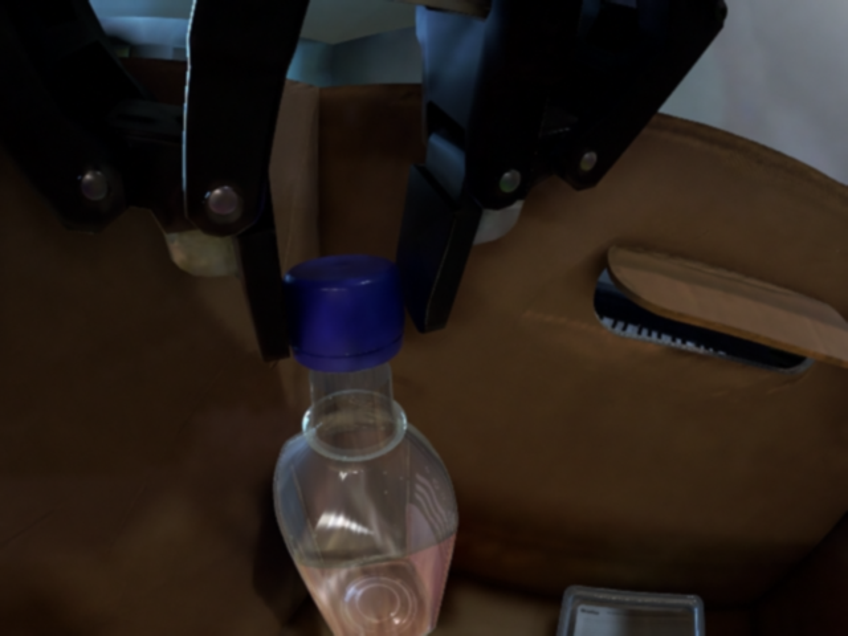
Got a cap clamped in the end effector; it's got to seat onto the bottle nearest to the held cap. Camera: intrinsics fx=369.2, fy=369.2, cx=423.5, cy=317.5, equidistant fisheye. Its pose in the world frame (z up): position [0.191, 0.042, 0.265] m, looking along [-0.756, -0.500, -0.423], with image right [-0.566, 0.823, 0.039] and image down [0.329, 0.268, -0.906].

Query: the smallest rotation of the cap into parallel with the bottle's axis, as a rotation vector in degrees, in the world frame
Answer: [-4, 1, 0]
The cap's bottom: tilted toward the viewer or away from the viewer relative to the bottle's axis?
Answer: toward
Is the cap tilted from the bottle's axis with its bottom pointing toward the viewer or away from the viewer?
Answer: toward
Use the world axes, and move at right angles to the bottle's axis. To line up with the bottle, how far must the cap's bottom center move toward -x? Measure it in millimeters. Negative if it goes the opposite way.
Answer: 0.5
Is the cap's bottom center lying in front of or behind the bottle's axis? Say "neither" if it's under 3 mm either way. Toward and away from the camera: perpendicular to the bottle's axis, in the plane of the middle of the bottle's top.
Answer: neither
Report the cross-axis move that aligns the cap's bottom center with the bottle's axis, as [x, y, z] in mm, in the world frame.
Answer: [-0.5, -0.2, 0.0]
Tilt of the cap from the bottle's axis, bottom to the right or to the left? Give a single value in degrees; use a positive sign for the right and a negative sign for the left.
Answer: 2.0
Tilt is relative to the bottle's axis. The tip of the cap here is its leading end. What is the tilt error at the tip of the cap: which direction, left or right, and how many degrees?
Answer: Right, 2.0°
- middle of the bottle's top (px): (350, 370)
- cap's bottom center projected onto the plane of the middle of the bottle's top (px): (349, 371)
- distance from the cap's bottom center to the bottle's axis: 0.6 mm
